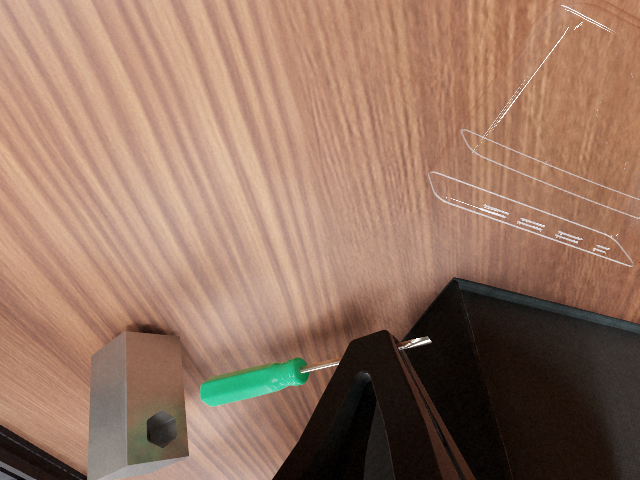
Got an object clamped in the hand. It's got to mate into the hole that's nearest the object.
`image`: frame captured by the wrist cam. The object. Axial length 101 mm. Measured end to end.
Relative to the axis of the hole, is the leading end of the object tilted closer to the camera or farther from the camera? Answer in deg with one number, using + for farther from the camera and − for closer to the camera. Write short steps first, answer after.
Leading end at [207, 392]
50 mm back along its center line: [298, 371]
If it were straight, that would be at [292, 348]
The difference has a component of 2.0 px closer to the camera
At about 1.76 px/mm, that's 2.0 / 1.76 = 1.1 mm
Its tail end leans asin(1.1 / 50) = 1° that way, so its leading end points farther from the camera
=> +1
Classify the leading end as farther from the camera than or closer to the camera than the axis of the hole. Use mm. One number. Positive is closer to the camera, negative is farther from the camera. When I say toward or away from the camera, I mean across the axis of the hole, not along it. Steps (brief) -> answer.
Leading end at [207, 392], hole at [161, 428]
Gap along the axis ≈ 14.0 mm
Pushed straight in, it lands at [187, 403]
Its miss has a component of 33.2 px farther from the camera
Scale that way ≈ 2.18 px/mm
Offset = 33.2 / 2.18 = 15.2 mm
=> -15.2
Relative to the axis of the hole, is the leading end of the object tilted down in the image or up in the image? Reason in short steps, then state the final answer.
Leading end at [207, 392]
50 mm back along its center line: [298, 371]
If it were straight, that would be at [292, 348]
The difference has a component of 23.1 px down in the image
At about 2.87 px/mm, that's 23.1 / 2.87 = 8.0 mm
Its tail end leans asin(8.0 / 50) = 9° that way, so its leading end points up in the image
=> Up
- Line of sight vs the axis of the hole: 34°
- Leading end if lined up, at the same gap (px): [182, 418]
